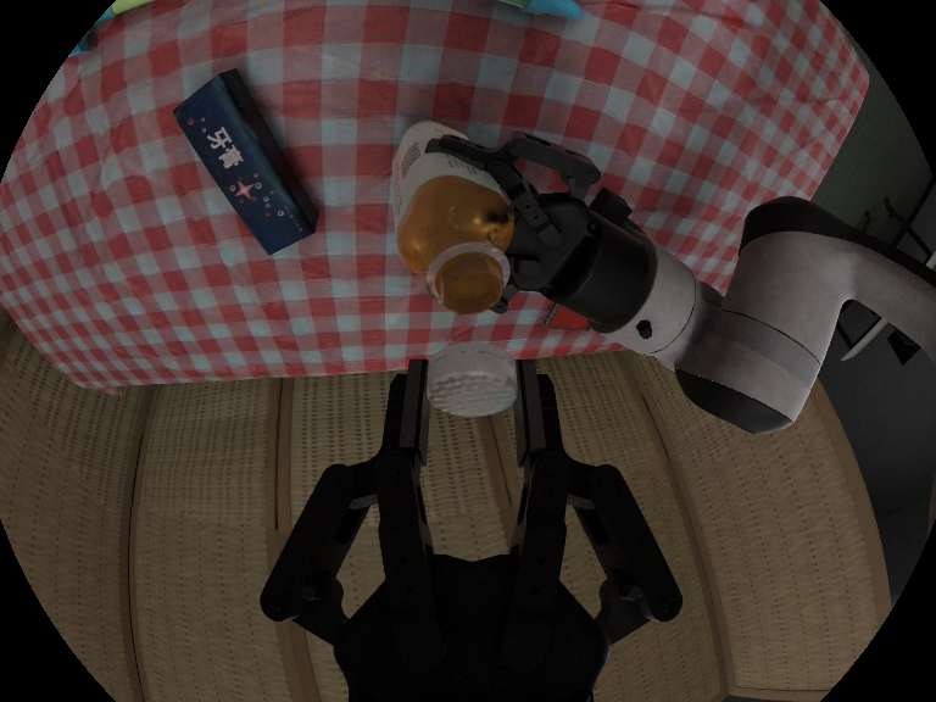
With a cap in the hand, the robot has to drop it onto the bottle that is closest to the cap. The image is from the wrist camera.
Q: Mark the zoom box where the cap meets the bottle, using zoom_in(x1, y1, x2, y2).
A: zoom_in(350, 210, 580, 440)
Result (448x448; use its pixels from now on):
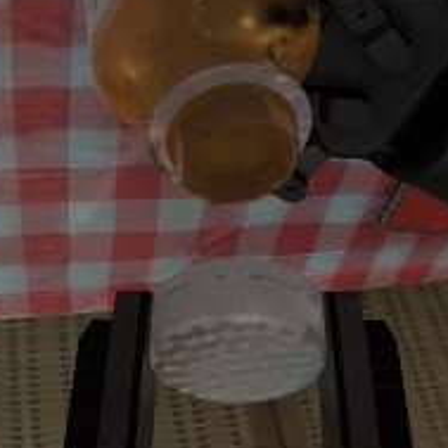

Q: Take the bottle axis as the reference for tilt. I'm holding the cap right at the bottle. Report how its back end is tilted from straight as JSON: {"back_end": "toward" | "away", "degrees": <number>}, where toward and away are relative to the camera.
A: {"back_end": "toward", "degrees": 3.1}

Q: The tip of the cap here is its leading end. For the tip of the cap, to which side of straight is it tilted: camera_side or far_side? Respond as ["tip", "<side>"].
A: ["tip", "far_side"]
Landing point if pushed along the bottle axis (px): [206, 179]
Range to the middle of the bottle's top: 16.0 cm
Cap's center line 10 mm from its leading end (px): [237, 351]
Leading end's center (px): [237, 310]
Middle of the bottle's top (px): [240, 164]
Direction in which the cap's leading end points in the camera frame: [0.00, -0.80, 0.59]
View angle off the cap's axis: 56.5°
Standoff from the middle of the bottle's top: 38 mm

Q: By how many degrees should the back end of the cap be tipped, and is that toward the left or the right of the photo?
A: 10.9°, toward the right.

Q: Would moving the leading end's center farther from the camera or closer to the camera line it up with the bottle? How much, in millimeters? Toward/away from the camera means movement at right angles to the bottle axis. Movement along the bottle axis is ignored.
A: 2 mm closer
